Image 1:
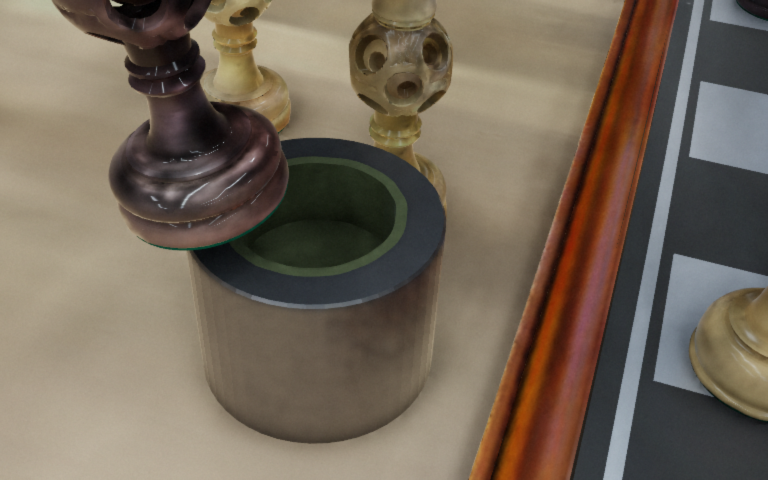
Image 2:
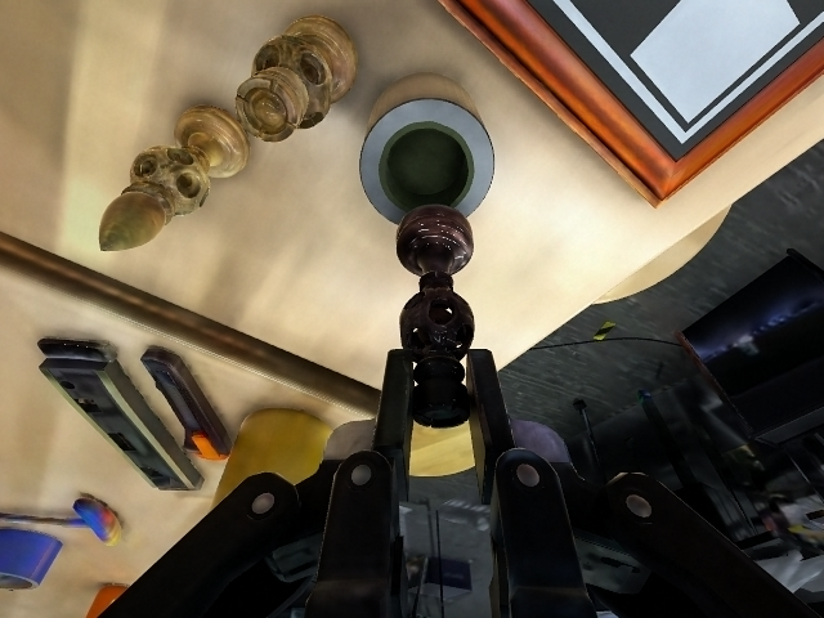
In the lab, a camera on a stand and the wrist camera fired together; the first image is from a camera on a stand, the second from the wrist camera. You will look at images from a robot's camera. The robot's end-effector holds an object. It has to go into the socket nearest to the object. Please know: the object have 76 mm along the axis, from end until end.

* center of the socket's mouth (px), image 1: [315, 212]
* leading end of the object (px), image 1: [207, 194]
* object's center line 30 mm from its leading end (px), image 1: [162, 52]
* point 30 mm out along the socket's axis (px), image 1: [313, 81]
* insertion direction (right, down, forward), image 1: [-0.04, 0.75, 0.67]
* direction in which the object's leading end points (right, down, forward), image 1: [0.11, 0.72, 0.68]
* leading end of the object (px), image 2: [434, 235]
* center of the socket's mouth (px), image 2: [426, 172]
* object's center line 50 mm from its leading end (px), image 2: [438, 338]
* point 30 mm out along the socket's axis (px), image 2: [429, 210]
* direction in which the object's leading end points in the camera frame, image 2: [0.01, -0.78, 0.63]
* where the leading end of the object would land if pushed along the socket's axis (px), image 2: [433, 221]
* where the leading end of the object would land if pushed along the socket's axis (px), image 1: [213, 239]
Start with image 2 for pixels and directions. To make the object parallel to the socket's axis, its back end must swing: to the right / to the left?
right
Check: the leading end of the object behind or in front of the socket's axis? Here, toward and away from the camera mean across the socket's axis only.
behind
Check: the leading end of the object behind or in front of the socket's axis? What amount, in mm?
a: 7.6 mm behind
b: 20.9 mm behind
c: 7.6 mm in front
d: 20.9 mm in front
b
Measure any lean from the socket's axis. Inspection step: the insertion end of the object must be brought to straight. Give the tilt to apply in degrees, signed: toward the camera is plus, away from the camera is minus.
-8°
